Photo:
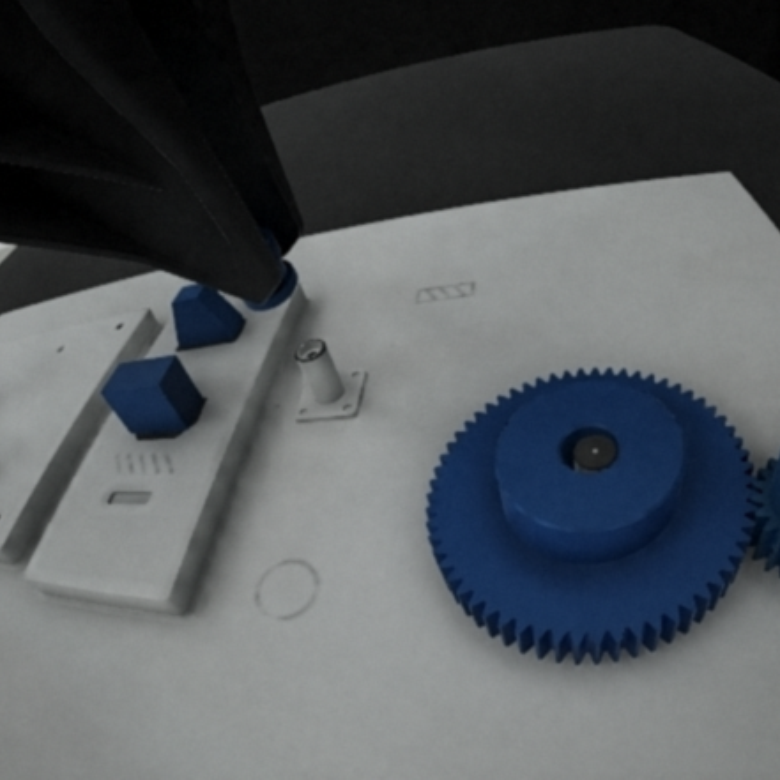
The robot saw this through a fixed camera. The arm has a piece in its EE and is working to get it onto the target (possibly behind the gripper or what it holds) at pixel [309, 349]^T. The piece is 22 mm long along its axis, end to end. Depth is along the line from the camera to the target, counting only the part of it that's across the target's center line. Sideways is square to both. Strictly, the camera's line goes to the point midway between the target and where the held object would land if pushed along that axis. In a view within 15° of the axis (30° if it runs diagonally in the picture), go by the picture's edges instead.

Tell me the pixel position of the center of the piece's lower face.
[271, 289]
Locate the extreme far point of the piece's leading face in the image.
[263, 272]
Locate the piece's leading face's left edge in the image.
[244, 304]
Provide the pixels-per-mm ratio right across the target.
4.0
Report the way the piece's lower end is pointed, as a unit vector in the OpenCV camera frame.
[0.27, 0.59, 0.76]
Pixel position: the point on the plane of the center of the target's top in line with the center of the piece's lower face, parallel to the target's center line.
[299, 350]
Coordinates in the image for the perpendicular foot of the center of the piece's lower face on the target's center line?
[281, 287]
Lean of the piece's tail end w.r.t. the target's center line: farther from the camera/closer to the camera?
closer
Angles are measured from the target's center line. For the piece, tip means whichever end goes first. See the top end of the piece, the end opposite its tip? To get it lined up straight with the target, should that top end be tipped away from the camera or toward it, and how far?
Away from the camera, 11 degrees.
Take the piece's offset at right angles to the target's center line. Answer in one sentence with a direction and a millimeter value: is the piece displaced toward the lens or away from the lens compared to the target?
It is displaced 2 mm away from the lens.
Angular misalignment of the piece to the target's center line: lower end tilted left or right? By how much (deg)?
right, 6°
